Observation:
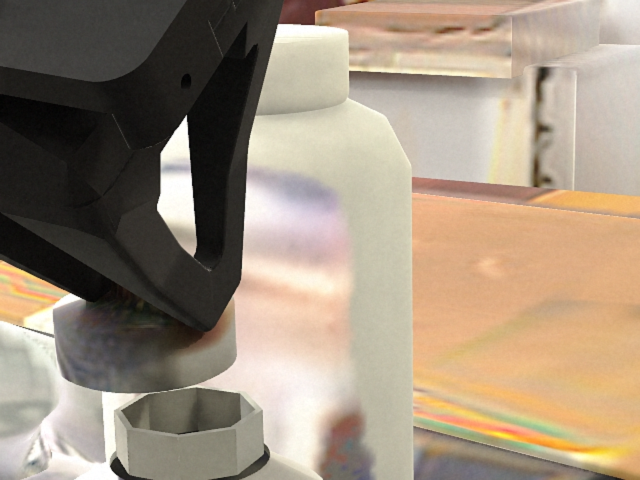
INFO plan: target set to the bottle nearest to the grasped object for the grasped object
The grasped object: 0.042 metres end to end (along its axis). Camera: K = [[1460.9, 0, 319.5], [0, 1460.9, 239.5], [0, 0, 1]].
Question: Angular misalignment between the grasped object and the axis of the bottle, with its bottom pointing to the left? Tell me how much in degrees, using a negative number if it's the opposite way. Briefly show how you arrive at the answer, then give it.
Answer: Bottom at (147, 362)
10 mm back along its center line: (144, 316)
If it were straight, that would be at (145, 316)
The difference has a component of 0.6 px to the left
At about 4.89 px/mm, that's 0.6 / 4.89 = 0.1 mm
Its upper end leans asin(0.1 / 10) = 1° that way, so its bottom points to the right
So: -1

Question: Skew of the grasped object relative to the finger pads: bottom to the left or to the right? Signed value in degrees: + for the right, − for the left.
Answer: +5

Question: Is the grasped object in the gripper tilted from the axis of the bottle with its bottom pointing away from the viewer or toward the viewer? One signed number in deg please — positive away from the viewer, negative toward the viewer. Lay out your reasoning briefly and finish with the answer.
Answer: Bottom at (147, 362)
10 mm back along its center line: (144, 316)
If it were straight, that would be at (145, 316)
The difference has a component of 0.4 px toward the viewer
At about 1.41 px/mm, that's 0.4 / 1.41 = 0.3 mm
Its upper end leans asin(0.3 / 10) = 2° that way, so its bottom points away from the viewer
So: +2

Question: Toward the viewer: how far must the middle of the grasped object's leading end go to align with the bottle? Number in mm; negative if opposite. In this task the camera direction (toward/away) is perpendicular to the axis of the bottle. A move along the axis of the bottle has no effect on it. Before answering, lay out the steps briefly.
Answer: Bottom at (147, 362), bottle at (187, 409)
Gap along the axis ≈ 12.3 mm
Pushed straight on, it lands at (150, 418)
Its miss has a component of 6.6 px toward the viewer
Scale that way ≈ 1.68 px/mm
Offset = 6.6 / 1.68 = 3.9 mm
So: -3.9
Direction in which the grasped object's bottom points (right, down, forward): [0.03, 0.96, 0.27]
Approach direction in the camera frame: [0.02, 0.97, 0.24]
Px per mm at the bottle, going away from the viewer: 1.7
